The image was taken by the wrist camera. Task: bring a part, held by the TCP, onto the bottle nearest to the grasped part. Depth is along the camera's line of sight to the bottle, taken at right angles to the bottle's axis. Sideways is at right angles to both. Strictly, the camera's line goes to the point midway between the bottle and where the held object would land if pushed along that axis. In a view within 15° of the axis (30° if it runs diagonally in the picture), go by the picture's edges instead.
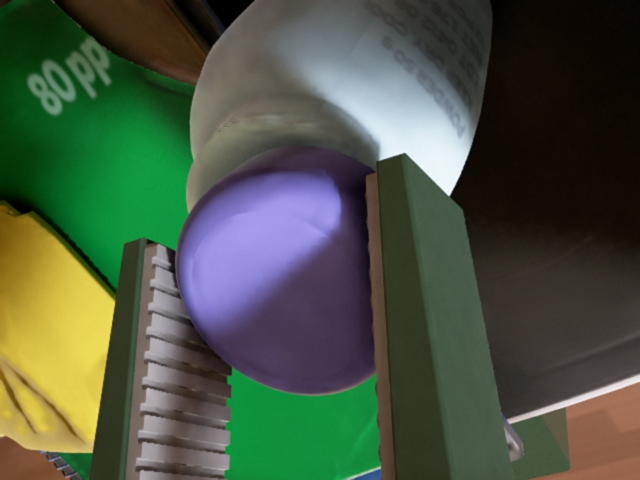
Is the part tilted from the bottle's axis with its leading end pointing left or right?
Right
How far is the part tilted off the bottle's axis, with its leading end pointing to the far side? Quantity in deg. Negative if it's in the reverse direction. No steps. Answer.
3
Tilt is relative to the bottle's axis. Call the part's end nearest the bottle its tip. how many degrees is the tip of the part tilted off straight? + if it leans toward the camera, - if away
-3°
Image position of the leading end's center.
(314, 255)
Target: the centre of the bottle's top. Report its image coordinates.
(278, 213)
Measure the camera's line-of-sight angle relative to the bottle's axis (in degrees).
34
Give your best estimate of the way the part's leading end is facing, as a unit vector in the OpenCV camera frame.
[0.34, -0.40, 0.85]
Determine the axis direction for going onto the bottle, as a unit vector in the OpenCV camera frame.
[0.23, -0.51, 0.83]
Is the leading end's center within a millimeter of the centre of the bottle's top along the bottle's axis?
No
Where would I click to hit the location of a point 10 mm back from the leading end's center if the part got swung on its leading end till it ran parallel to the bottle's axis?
(300, 286)
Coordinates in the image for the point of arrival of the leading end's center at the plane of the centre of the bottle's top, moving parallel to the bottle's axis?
(323, 235)
